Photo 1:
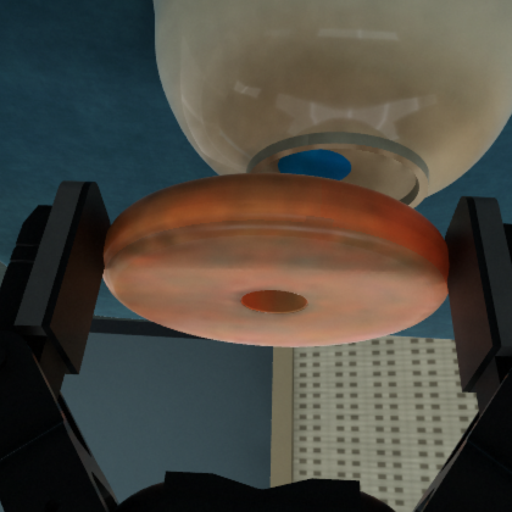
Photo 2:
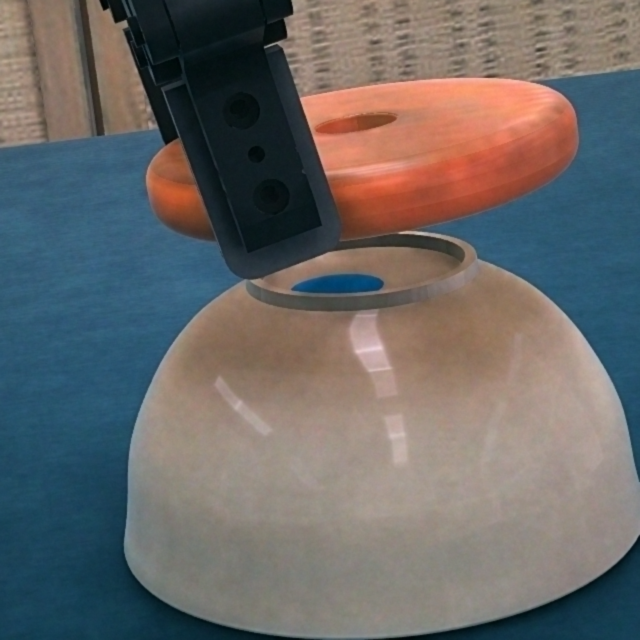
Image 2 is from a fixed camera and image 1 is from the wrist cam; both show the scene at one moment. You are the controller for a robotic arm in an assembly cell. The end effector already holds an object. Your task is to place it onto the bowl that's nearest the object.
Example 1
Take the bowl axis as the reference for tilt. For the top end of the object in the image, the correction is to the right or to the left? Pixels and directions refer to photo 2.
right
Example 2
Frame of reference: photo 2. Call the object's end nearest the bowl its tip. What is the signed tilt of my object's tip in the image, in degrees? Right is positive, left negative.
4°
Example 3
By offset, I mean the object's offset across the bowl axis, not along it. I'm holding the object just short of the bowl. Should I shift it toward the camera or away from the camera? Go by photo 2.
I should shift it away from the camera.
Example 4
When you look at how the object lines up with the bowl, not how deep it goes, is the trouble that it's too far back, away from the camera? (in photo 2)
No
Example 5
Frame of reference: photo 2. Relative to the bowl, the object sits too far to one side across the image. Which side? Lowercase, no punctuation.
right
